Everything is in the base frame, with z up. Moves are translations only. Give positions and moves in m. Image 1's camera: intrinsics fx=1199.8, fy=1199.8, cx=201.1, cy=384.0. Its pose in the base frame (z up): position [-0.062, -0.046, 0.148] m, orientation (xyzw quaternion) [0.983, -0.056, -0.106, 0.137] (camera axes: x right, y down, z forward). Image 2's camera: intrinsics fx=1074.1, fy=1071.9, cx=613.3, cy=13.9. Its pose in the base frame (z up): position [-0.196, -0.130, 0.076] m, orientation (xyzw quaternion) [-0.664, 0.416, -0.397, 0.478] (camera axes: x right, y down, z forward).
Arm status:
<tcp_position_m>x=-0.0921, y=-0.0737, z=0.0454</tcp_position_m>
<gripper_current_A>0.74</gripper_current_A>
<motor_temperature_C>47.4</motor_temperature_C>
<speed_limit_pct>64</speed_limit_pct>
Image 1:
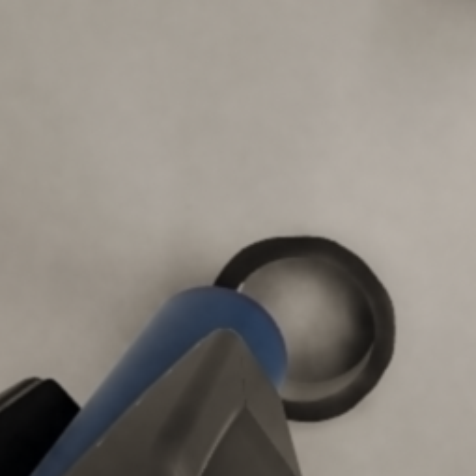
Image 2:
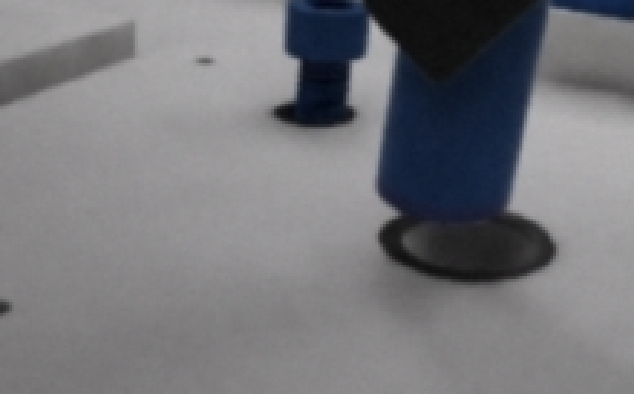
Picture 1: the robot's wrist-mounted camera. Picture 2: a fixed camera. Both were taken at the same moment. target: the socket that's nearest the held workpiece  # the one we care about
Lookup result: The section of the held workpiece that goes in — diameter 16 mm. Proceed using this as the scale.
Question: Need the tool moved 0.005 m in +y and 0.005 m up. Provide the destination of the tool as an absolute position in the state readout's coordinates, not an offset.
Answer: x=-0.0921, y=-0.0687, z=0.0504
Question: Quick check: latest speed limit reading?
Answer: 64%
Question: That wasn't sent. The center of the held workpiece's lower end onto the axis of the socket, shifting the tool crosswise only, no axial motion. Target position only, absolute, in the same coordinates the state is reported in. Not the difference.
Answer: x=-0.0840, y=-0.0740, z=0.0454
